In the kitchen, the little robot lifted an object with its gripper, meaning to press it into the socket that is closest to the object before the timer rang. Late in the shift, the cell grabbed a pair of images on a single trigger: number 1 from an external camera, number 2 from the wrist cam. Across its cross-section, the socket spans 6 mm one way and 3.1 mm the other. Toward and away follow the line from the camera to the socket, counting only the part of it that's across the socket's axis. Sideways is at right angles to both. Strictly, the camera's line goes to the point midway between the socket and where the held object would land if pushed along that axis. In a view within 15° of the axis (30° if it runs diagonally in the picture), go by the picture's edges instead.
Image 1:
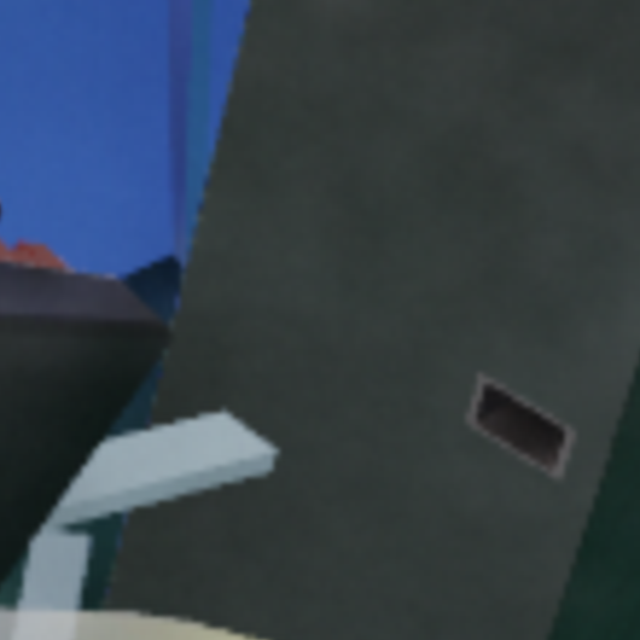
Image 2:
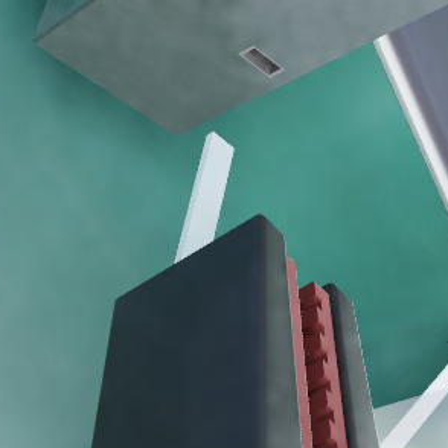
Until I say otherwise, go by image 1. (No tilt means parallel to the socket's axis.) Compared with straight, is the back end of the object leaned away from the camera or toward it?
Toward the camera
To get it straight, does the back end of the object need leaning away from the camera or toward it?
Away from the camera
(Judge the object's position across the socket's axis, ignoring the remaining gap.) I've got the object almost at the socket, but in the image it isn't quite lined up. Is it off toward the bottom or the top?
top
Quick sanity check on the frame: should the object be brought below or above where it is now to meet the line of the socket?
Below
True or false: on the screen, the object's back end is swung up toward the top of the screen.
True
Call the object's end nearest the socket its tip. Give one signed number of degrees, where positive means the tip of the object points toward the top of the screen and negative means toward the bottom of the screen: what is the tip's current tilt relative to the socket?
-10
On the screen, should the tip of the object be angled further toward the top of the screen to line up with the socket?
Yes
